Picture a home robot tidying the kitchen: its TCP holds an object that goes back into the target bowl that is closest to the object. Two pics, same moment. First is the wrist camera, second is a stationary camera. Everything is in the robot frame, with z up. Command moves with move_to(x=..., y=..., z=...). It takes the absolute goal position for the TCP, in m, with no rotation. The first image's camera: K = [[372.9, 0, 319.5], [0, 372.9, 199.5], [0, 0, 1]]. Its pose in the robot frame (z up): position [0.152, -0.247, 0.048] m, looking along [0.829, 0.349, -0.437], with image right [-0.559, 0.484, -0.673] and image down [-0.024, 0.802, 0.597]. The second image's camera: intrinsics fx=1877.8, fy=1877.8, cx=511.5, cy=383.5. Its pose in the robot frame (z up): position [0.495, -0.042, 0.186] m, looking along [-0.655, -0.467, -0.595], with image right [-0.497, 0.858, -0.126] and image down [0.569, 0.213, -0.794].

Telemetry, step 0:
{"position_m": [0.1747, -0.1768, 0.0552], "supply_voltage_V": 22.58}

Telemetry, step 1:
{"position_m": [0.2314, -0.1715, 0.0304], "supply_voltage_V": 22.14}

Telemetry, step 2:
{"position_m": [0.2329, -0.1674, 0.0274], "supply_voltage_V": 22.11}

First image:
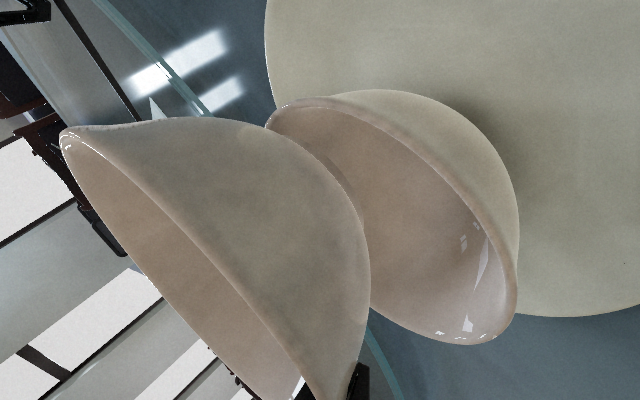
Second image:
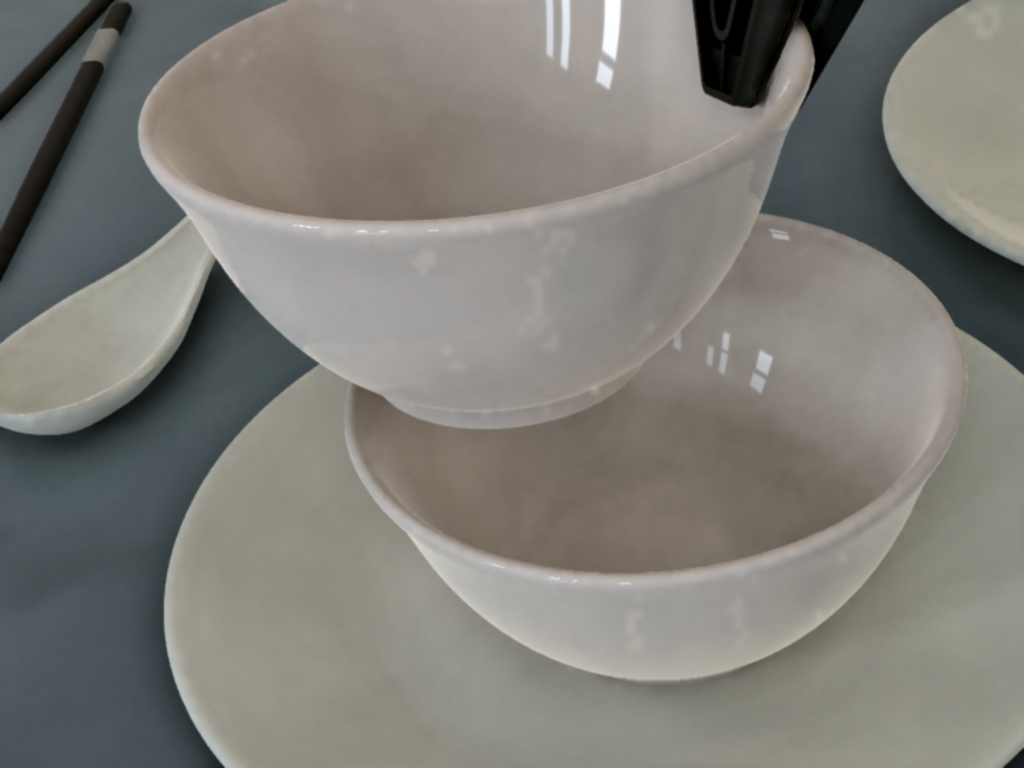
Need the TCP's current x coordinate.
0.2329
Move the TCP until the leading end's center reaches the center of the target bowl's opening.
move_to(x=0.2227, y=-0.1448, z=0.0220)
